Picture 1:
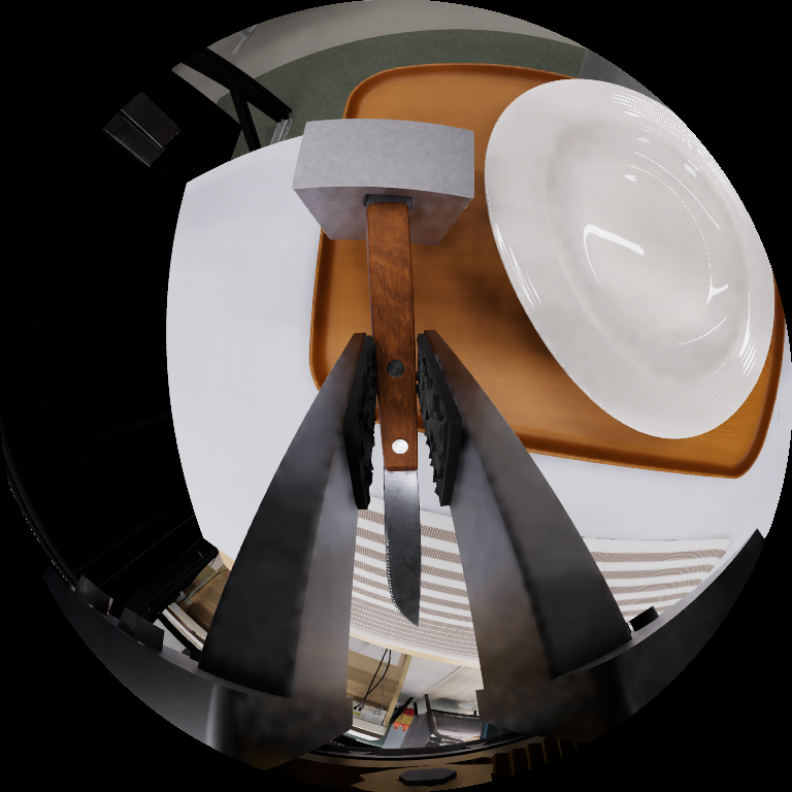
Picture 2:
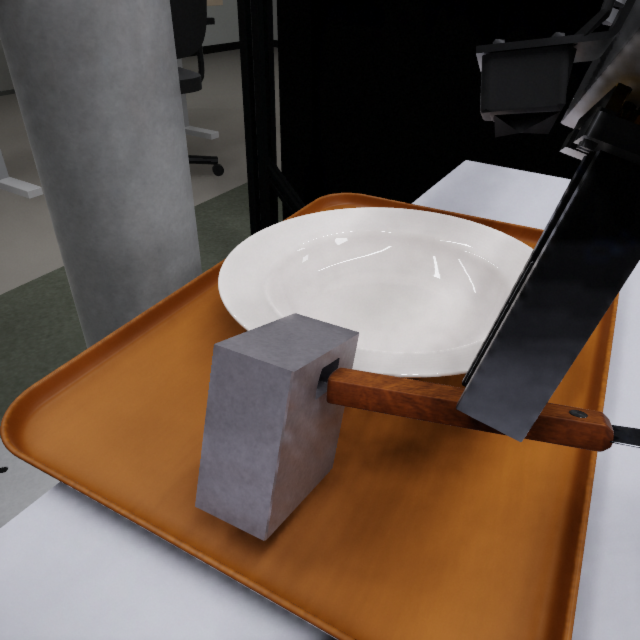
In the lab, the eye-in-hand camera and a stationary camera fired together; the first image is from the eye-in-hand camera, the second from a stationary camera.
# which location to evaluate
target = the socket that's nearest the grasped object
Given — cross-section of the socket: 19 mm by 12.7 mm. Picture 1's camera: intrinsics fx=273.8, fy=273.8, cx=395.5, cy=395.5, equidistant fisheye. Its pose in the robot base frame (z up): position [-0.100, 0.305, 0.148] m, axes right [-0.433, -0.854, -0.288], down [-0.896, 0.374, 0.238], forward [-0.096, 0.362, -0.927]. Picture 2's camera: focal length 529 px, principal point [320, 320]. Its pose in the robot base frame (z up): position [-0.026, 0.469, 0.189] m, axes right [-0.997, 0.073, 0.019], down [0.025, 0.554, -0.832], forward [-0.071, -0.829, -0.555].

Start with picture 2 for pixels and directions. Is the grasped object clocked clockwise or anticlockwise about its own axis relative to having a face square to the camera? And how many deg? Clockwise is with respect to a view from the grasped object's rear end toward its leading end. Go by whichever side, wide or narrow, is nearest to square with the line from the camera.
anticlockwise, 24°
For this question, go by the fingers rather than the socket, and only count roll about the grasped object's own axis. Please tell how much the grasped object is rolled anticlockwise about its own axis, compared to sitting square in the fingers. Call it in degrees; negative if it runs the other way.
+1
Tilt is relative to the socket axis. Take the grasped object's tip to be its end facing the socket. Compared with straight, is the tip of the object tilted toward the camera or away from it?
The tip is tilted 4° toward the camera.
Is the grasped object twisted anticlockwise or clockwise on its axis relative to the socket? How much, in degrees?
anticlockwise, 2°
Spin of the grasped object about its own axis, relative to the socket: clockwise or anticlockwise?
anticlockwise
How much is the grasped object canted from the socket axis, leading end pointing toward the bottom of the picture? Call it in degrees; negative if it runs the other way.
+9
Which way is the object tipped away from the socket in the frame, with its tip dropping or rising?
dropping
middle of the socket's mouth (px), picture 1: [387, 201]
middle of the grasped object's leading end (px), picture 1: [386, 207]
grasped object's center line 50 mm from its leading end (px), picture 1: [393, 336]
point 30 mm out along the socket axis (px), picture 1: [381, 277]
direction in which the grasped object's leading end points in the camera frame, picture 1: [-0.05, -0.98, -0.17]
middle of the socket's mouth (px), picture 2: [327, 378]
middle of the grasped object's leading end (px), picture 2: [330, 384]
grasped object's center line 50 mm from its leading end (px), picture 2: [461, 407]
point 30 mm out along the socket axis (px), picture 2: [400, 403]
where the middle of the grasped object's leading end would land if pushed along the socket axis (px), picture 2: [326, 382]
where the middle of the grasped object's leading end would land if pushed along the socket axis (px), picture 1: [386, 203]
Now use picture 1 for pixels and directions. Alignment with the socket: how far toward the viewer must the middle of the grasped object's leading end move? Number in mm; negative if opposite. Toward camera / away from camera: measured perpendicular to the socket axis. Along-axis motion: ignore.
+1.9
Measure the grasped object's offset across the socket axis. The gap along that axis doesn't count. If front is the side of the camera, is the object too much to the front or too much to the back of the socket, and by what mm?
Too much to the back, 1.9 mm.
